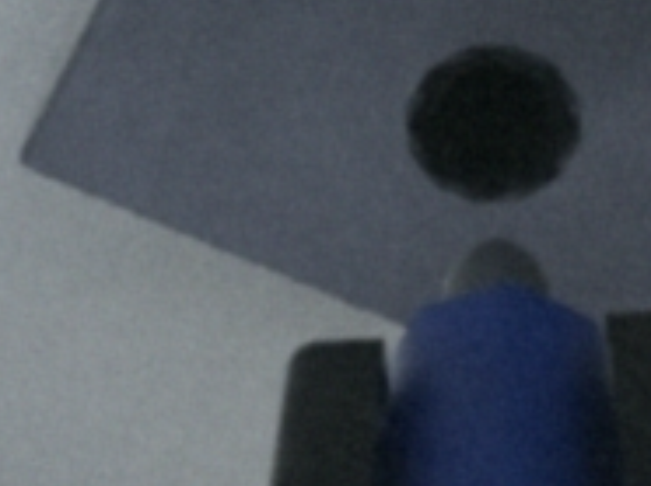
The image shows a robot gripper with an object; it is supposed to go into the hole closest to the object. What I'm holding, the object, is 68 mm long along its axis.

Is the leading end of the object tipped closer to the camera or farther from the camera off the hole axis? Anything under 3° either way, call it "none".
none
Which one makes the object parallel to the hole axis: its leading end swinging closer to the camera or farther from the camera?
closer
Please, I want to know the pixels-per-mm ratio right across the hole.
11.6
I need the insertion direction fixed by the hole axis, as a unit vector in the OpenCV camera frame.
[-0.07, -0.33, 0.94]
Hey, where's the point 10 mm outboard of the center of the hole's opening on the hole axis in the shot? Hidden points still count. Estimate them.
x=495, y=180
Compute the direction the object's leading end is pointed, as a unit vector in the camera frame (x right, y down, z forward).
[-0.06, -0.30, 0.95]
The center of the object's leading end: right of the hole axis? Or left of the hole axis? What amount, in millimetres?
0.1 mm left
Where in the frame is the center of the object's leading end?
x=497, y=266
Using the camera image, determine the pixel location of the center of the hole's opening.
x=493, y=125
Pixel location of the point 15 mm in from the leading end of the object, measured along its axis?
x=498, y=366
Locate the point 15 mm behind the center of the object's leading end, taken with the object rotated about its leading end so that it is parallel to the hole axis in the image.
x=500, y=373
